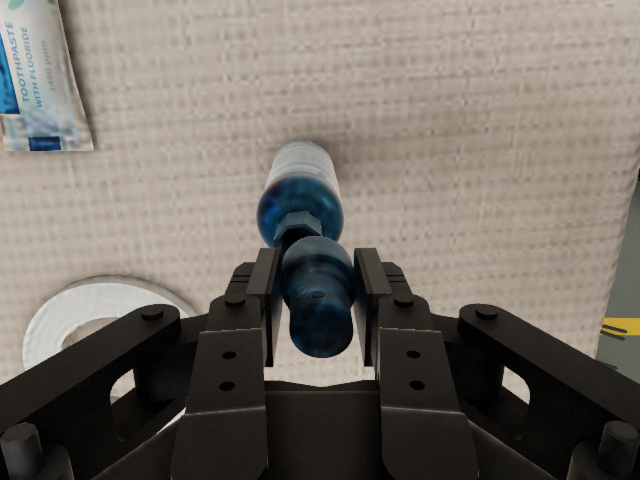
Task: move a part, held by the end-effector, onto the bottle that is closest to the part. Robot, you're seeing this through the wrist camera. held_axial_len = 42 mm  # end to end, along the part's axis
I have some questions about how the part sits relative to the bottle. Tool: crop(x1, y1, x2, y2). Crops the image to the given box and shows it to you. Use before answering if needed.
crop(250, 180, 420, 350)
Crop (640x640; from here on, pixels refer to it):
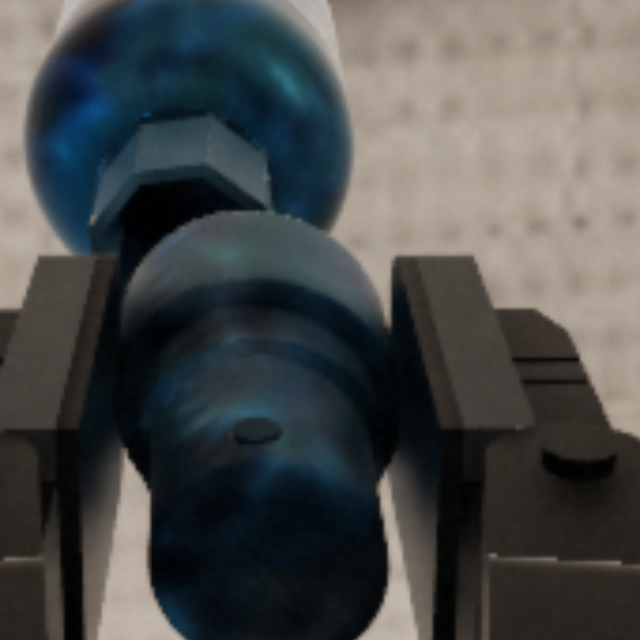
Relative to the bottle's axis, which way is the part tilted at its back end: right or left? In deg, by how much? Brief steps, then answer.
Leading end at [253, 329]
30 mm back along its center line: [254, 488]
If it were straight, that would be at [257, 484]
The difference has a component of 3.3 px left
At about 12.98 px/mm, that's 3.3 / 12.98 = 0.3 mm
Its back end leans asin(0.3 / 30) = 1° that way, so its leading end points right
Answer: Left, 1°
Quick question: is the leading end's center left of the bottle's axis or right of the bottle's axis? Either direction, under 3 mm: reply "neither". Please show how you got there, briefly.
Leading end at [253, 329], bottle at [182, 253]
Gap along the axis ≈ 14.1 mm
Pushed straight on, it lands at [252, 273]
Its miss has a component of 70.4 px right
Scale that way ≈ 10.06 px/mm
Offset = 70.4 / 10.06 = 7.0 mm
Answer: Right
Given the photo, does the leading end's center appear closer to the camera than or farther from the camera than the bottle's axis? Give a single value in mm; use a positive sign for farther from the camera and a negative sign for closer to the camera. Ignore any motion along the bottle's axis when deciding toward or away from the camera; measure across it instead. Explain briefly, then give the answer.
Leading end at [253, 329], bottle at [182, 253]
Gap along the axis ≈ 14.1 mm
Pushed straight on, it lands at [252, 273]
Its miss has a component of 17.8 px farther from the camera
Scale that way ≈ 9.37 px/mm
Offset = 17.8 / 9.37 = 1.9 mm
Answer: 1.9
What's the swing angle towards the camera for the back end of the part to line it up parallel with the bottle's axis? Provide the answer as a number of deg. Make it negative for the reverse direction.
1
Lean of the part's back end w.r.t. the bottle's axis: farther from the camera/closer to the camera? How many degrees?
Farther, 1°
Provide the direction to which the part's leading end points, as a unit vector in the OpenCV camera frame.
[-0.01, -0.35, 0.93]
